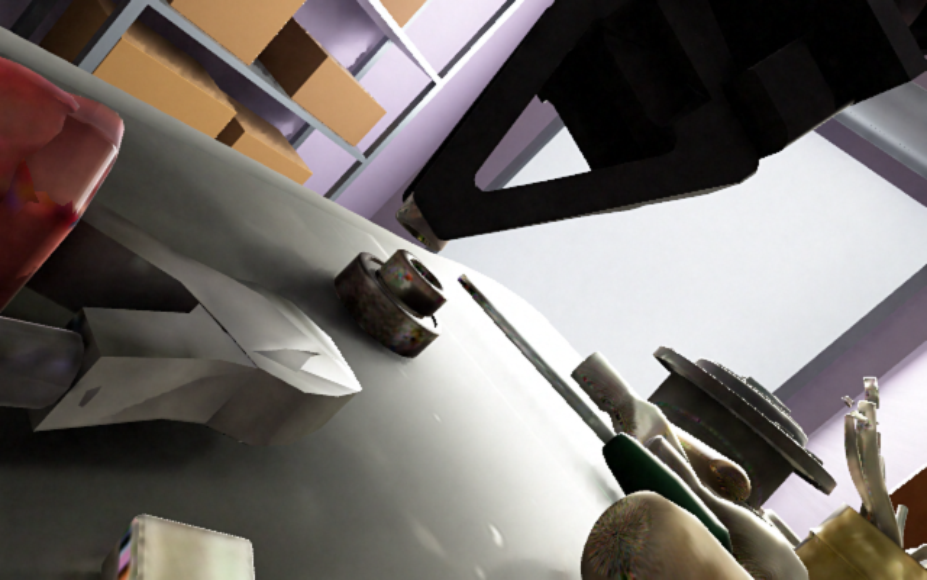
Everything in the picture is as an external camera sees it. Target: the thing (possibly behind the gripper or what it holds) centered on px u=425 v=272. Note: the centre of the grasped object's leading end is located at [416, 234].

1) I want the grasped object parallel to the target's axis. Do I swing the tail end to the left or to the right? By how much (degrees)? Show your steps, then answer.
Leading end at [416, 234]
10 mm back along its center line: [439, 205]
If it were straight, that would be at [443, 207]
The difference has a component of 4.1 px to the left
At about 3.76 px/mm, that's 4.1 / 3.76 = 1.1 mm
Its tail end leans asin(1.1 / 10) = 6° that way, so its leading end points to the right
=> 6° right
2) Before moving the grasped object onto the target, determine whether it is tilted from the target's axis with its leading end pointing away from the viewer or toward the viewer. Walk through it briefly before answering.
If it were straight, the grasped object would be seen about 82° from end-on
It's seen about 99° from end-on
Its tail end leans 99 - 82 = 17° away from the viewer, so its leading end points toward the viewer
=> toward
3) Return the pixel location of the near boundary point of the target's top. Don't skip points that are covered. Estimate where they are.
[421, 278]
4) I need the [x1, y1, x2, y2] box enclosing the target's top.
[399, 247, 450, 298]
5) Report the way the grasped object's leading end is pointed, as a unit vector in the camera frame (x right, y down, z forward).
[-0.61, 0.78, -0.12]
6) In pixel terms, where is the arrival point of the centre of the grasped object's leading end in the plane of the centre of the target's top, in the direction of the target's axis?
[403, 247]
